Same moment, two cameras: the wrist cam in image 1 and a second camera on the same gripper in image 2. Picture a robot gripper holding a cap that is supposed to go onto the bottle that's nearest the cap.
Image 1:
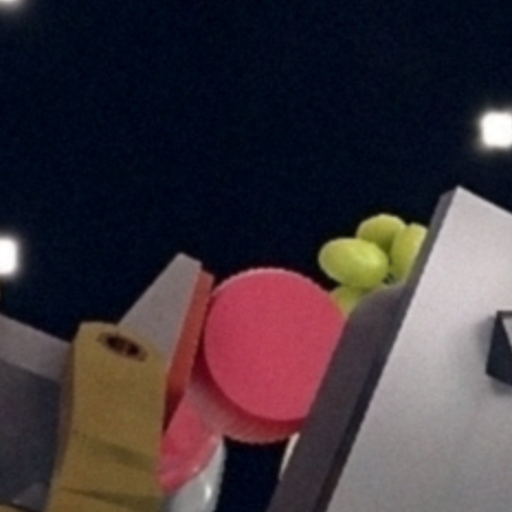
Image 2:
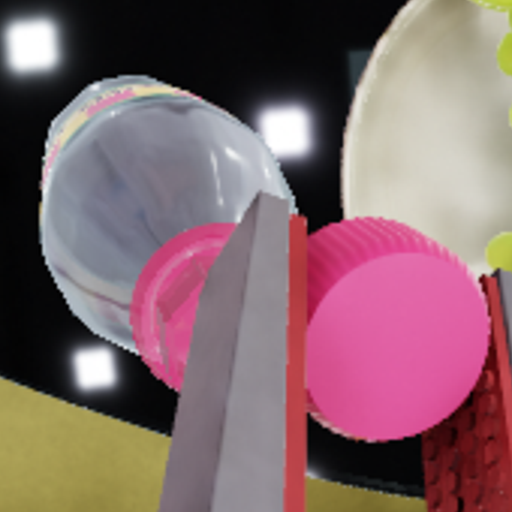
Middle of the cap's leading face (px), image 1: [257, 364]
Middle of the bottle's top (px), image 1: [160, 402]
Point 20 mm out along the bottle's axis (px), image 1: [178, 379]
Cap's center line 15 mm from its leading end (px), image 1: [278, 345]
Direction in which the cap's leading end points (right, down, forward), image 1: [-0.36, 0.30, 0.88]
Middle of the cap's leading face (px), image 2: [361, 314]
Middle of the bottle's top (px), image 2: [241, 344]
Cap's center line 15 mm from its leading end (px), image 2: [396, 346]
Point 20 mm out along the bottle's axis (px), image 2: [270, 390]
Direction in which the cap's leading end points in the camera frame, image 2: [-0.27, -0.18, 0.95]
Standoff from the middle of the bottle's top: 9 mm
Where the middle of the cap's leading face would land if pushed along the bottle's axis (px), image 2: [343, 297]
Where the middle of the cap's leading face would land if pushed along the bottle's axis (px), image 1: [245, 375]
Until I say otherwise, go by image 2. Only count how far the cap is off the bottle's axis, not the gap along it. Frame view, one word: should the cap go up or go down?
down
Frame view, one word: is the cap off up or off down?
up
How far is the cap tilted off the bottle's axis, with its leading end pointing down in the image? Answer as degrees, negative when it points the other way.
0
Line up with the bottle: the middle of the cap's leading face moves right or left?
Left
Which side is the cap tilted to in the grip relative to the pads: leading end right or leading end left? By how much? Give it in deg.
0°
